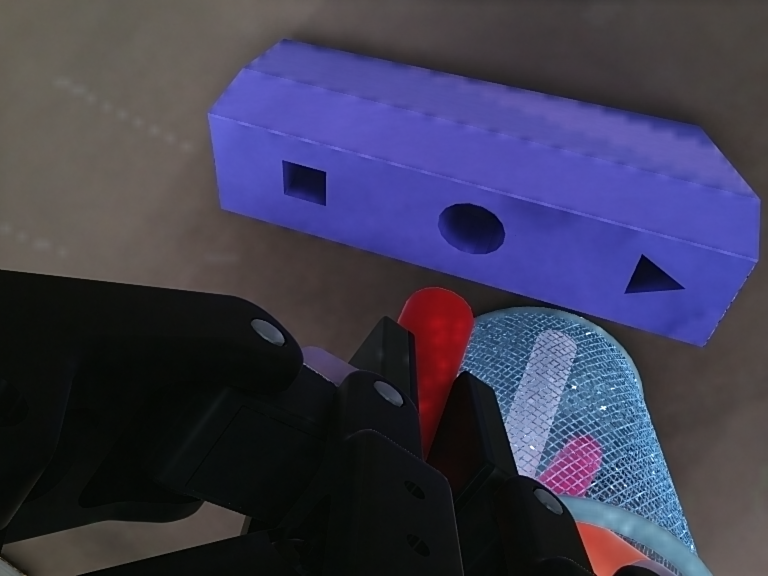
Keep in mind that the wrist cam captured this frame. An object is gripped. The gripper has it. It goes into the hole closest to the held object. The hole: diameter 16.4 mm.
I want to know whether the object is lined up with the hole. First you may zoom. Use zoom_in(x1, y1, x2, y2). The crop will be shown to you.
zoom_in(330, 160, 610, 440)
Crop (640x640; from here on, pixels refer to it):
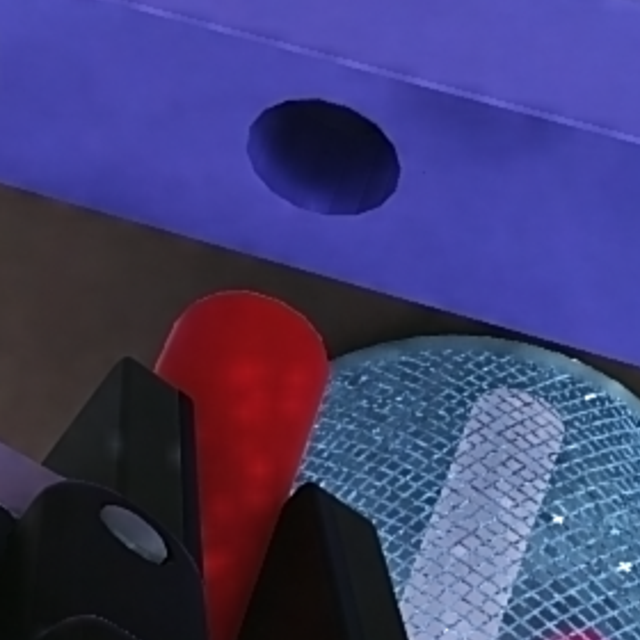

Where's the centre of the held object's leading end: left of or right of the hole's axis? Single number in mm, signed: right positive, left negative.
0.1

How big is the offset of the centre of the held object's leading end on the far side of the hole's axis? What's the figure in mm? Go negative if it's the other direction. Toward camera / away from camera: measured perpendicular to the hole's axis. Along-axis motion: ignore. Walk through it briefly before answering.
Leading end at [254, 346], hole at [322, 159]
Gap along the axis ≈ 30.0 mm
Pushed straight in, it lands at [333, 133]
Its miss has a component of 28.2 px toward the camera
Scale that way ≈ 6.85 px/mm
Offset = 28.2 / 6.85 = 4.1 mm
Answer: -4.1

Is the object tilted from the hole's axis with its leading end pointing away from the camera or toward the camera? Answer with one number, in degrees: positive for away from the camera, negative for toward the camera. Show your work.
If it were straight, the object would be seen about 52° from end-on
It's seen about 45° from end-on
Its back end leans 52 - 45 = 7° toward the camera, so its leading end points away from the camera
Answer: 7
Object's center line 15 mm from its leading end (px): [209, 459]
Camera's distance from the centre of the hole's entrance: 19.2 cm
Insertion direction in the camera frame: [0.32, -0.72, 0.62]
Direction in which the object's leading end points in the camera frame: [0.31, -0.63, 0.71]
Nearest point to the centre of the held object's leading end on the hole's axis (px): [243, 371]
